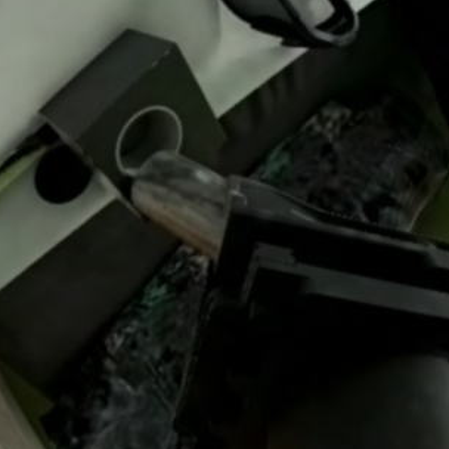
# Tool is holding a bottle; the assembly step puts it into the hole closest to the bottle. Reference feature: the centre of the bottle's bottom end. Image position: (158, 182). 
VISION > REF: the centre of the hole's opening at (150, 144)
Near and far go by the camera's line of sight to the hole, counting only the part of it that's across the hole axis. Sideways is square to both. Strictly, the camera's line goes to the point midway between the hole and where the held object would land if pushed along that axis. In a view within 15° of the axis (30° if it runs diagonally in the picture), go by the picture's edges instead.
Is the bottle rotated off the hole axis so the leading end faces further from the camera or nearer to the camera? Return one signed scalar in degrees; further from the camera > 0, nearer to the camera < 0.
-5

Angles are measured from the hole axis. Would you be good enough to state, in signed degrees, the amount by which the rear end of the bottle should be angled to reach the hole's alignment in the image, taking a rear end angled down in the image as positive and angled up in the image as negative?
+3°

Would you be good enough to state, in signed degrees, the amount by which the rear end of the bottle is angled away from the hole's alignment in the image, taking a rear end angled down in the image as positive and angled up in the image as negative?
-3°

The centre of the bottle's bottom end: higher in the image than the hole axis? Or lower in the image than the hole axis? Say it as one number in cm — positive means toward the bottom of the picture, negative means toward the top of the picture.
+1.23

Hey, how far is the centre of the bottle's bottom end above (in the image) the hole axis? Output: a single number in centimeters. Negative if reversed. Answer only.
-1.23

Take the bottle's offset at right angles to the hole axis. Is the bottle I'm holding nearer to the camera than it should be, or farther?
It's farther than it should be.

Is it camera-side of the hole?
No.
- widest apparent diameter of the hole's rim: 73 px
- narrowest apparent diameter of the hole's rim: 54 px
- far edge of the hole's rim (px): (171, 159)
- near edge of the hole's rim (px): (127, 127)
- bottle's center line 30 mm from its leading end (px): (205, 210)
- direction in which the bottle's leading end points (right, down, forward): [-0.66, -0.42, 0.63]
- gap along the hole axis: 0.26 cm
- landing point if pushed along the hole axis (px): (154, 179)
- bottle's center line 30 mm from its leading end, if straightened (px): (199, 211)
